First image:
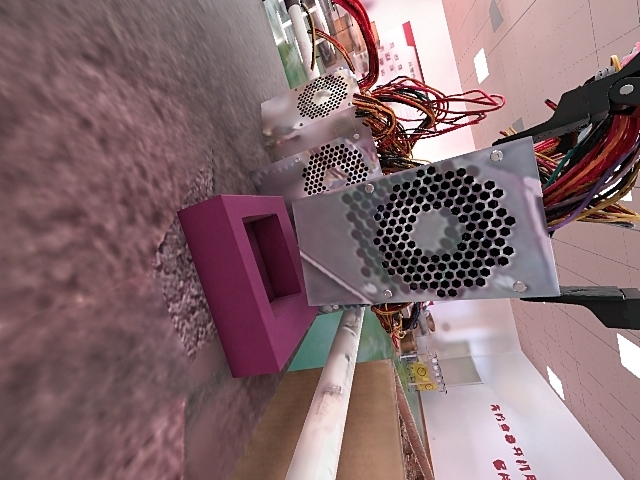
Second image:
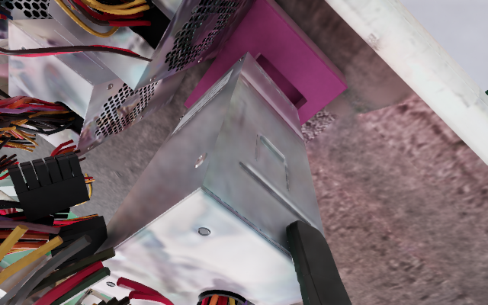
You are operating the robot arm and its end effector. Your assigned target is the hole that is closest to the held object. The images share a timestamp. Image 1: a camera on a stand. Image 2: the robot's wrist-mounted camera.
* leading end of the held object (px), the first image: [318, 249]
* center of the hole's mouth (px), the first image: [276, 260]
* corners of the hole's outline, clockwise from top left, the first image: [241, 217], [276, 212], [302, 292], [275, 321]
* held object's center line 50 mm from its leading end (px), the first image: [373, 240]
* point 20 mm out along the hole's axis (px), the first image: [296, 254]
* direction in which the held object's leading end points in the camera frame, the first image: [-0.87, 0.15, 0.47]
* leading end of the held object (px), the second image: [237, 111]
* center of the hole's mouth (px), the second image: [255, 106]
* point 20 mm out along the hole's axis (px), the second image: [250, 113]
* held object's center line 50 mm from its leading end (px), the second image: [230, 142]
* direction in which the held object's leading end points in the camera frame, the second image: [0.09, -0.58, 0.81]
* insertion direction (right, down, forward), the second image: [0.29, -0.51, 0.81]
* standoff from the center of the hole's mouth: 37.8 mm
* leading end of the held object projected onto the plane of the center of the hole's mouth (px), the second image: [249, 98]
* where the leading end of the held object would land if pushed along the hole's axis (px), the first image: [281, 259]

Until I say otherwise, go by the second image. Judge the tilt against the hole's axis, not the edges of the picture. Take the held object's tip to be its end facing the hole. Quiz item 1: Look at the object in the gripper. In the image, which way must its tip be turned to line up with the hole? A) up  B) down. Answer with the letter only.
B

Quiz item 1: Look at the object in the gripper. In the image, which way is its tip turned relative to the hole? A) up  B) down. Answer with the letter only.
A

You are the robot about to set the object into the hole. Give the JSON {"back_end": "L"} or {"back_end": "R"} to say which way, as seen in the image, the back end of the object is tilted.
{"back_end": "R"}

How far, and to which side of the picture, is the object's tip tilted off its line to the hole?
12° to the left

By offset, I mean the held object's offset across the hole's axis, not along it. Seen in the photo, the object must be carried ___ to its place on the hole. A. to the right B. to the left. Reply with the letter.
A

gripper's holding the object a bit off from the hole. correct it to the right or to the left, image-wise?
to the right

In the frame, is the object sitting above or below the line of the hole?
Above

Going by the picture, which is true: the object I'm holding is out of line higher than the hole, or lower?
higher

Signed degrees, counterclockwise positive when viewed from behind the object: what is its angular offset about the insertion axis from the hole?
-7

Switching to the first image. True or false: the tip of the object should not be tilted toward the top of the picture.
True
